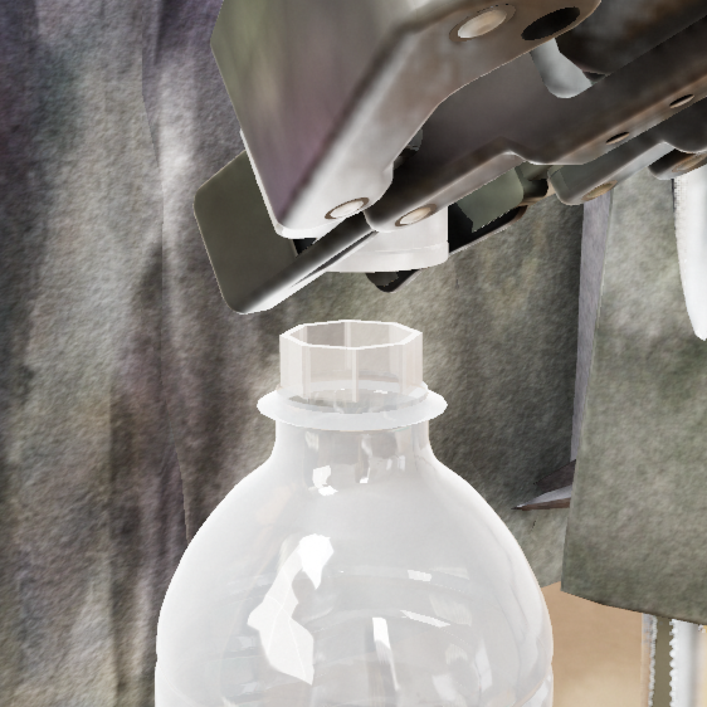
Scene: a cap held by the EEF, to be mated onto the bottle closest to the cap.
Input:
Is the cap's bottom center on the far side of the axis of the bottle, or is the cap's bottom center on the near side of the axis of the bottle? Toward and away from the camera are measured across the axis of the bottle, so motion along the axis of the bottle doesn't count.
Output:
Near side
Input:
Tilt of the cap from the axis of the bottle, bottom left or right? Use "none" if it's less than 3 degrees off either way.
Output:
none
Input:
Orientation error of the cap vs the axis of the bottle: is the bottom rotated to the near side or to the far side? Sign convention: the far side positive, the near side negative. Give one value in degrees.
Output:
-1
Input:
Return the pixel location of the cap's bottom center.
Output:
[358, 258]
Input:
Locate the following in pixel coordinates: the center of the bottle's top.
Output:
[350, 333]
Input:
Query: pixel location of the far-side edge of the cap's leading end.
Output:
[357, 246]
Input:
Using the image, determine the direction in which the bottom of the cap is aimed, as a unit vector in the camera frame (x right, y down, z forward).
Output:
[0.01, 0.99, 0.11]
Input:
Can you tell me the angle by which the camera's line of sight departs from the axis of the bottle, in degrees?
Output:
78 degrees
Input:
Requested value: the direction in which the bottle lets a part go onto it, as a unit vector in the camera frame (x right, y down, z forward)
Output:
[0.01, 0.99, 0.12]
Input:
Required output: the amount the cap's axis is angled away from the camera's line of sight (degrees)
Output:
81 degrees
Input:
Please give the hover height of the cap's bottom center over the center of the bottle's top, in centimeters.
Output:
1.3 cm
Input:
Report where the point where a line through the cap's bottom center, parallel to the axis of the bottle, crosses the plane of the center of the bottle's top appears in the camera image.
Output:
[358, 339]
